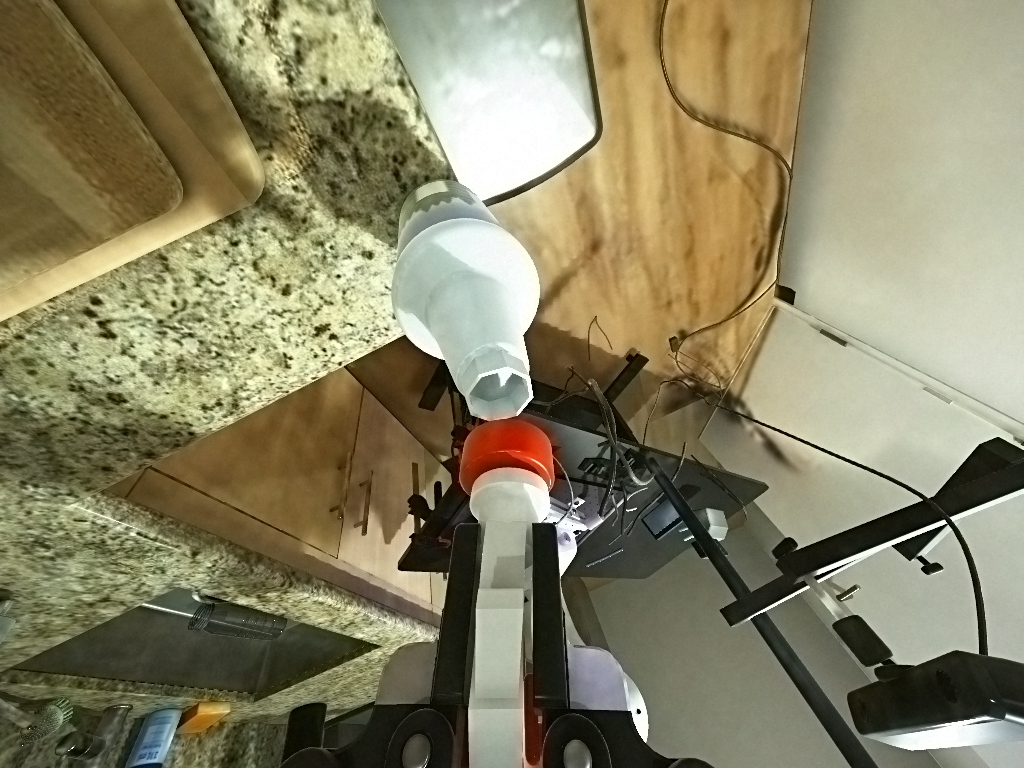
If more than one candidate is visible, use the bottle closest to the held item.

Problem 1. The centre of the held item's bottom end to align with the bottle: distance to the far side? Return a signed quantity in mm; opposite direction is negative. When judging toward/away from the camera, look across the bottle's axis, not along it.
-14
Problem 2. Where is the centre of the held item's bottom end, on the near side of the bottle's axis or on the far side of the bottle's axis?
Far side
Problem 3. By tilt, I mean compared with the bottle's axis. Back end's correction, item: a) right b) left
a
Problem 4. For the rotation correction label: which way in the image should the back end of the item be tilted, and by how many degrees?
Right, 13°
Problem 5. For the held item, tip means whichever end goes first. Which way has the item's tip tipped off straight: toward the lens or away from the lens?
Away from the lens, by 4°.
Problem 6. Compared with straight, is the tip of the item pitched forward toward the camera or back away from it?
The tip is pitched back away from the camera.
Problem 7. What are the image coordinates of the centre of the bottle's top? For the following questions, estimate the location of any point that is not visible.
(499, 396)
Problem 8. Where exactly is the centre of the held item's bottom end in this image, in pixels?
(507, 451)
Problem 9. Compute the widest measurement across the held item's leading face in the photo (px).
88
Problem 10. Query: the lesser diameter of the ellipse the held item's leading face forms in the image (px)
60
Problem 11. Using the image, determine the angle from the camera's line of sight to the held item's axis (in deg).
48
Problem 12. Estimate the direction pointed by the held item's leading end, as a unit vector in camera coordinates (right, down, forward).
[0.01, -0.60, 0.80]
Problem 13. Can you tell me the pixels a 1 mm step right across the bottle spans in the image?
2.6
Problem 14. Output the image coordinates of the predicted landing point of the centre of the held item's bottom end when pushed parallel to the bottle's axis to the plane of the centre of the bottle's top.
(499, 422)
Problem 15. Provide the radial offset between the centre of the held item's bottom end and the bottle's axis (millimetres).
14
